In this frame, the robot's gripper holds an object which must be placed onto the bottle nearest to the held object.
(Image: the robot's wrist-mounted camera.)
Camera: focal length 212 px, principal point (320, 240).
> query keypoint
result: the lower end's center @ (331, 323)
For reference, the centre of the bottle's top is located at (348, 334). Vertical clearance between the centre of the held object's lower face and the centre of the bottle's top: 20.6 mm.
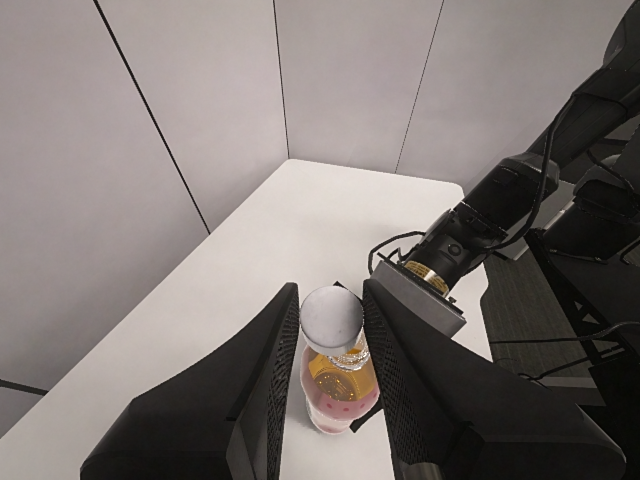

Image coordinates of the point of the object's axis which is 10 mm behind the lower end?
(331, 314)
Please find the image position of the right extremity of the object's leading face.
(361, 330)
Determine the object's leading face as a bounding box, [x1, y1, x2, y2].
[302, 296, 362, 356]
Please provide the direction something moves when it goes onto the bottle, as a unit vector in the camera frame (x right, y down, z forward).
[-0.01, 0.71, 0.70]
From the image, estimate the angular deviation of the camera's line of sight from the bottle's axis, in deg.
23 degrees
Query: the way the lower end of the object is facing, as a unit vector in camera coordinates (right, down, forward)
[0.07, 0.69, 0.72]
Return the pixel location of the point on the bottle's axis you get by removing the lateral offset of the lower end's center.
(352, 318)
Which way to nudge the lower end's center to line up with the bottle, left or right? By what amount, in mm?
right, 10 mm
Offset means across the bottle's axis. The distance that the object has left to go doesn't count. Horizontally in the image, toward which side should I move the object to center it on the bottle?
The right.
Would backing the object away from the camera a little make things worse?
No
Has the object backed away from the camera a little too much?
No
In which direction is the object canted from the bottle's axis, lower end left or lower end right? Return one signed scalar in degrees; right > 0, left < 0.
4
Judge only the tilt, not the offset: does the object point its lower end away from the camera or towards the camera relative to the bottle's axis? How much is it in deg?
away, 2 degrees
